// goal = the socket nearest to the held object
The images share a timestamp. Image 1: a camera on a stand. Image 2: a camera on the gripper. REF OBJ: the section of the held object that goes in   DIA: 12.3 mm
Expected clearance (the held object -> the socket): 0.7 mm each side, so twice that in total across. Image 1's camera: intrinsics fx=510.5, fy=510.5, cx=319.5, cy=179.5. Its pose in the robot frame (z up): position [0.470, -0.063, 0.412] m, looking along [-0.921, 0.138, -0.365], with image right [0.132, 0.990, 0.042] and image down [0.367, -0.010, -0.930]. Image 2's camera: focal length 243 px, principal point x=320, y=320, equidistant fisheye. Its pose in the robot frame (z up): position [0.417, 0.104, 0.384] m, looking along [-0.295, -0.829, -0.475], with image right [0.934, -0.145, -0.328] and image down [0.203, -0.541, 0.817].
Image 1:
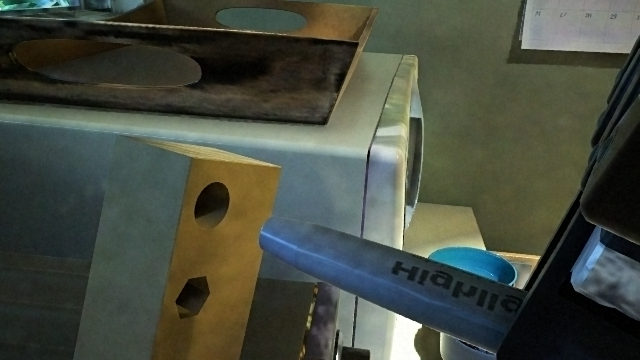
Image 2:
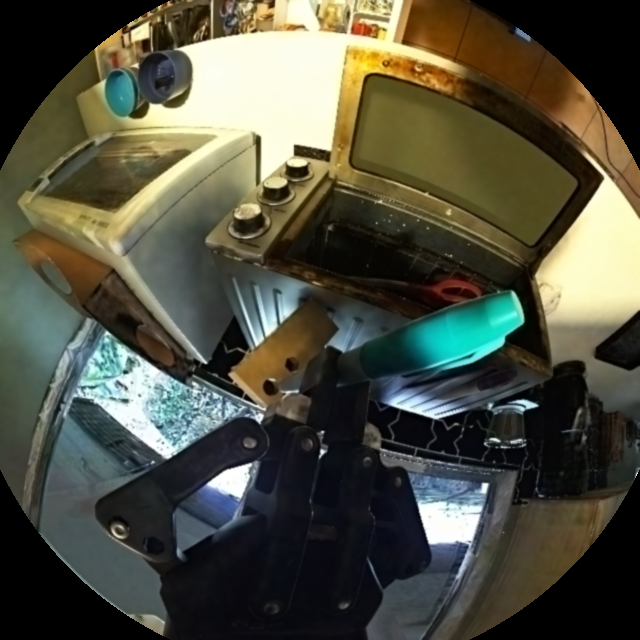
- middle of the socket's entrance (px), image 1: x=212, y=205
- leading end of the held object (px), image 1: x=268, y=232
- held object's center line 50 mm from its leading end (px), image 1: x=459, y=303
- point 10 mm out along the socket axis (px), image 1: x=239, y=215
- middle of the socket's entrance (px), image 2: x=271, y=387
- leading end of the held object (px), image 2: x=283, y=386
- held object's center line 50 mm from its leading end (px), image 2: x=315, y=377
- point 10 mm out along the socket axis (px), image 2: x=275, y=386
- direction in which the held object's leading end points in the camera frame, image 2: [-0.48, 0.33, 0.81]
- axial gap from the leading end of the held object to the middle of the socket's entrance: 22 mm
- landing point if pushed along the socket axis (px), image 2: x=273, y=387
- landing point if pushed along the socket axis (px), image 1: x=207, y=210
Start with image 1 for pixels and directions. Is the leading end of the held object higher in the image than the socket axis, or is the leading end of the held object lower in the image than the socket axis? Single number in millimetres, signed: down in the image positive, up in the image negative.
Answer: 2
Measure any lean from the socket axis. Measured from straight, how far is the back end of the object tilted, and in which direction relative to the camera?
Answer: 4°, away from the camera
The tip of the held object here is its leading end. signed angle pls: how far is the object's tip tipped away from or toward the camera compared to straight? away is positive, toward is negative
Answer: -4°
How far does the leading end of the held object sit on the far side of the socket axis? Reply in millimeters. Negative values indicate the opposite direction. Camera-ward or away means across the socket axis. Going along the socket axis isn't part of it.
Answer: -1
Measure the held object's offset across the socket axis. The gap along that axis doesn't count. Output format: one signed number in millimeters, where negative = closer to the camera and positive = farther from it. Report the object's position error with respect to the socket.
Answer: -1
